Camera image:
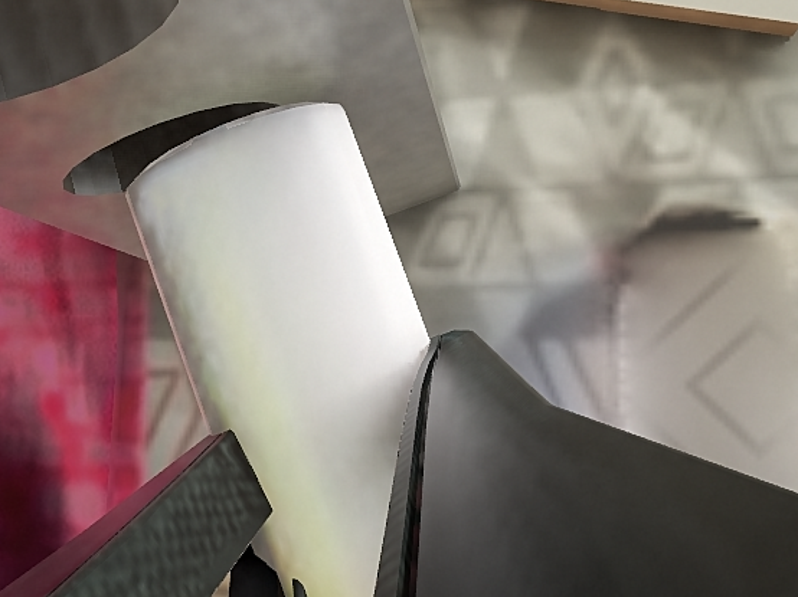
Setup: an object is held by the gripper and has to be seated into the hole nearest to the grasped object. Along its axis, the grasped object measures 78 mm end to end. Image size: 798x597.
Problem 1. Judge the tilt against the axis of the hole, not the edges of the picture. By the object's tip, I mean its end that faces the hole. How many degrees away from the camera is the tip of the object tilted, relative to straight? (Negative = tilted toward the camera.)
-5°

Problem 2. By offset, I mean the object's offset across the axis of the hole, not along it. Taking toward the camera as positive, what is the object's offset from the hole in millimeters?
4.2 mm

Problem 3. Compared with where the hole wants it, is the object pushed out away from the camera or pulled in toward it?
Pulled in

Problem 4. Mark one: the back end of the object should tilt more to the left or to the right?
left

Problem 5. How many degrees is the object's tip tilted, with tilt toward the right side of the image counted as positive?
-4°

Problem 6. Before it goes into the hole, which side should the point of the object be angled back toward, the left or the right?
It should be angled back toward the right.

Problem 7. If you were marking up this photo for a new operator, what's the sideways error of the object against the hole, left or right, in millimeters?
Right, 6.0 mm

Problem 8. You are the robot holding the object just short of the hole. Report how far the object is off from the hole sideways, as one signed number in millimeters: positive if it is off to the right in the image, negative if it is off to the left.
+6.0 mm
